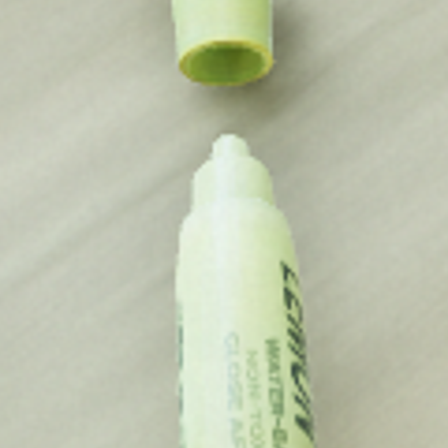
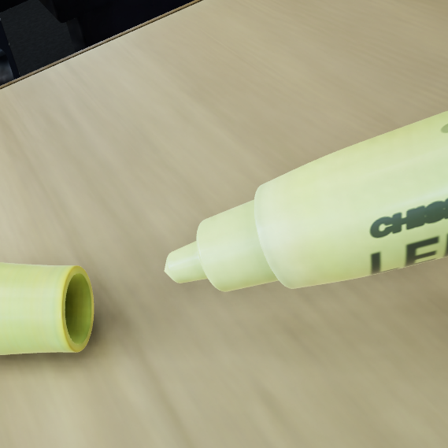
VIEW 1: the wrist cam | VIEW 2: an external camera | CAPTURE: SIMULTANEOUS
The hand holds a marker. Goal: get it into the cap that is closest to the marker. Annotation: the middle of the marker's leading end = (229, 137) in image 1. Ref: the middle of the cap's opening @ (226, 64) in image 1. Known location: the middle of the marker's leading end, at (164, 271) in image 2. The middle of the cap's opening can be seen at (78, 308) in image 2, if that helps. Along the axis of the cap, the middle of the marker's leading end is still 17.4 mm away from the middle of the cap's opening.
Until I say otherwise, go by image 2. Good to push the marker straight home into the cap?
No. Tilt the marker's rear end 14° toward the bottom of the picture and 13° away from the viewer, pivoting on its leading end. Move the marker 6.3 mm toward the bottom of the picture and 6.0 mm away from the viewer. Then slide it straight in.
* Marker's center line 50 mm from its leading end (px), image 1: (246, 410)
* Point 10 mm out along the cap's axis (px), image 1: (229, 119)
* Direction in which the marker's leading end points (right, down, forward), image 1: [-0.07, -0.80, 0.59]
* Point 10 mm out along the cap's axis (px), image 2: (132, 308)
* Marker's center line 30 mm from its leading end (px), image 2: (354, 212)
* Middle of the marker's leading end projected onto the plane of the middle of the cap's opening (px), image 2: (65, 273)
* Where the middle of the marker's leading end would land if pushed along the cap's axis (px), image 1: (223, 38)
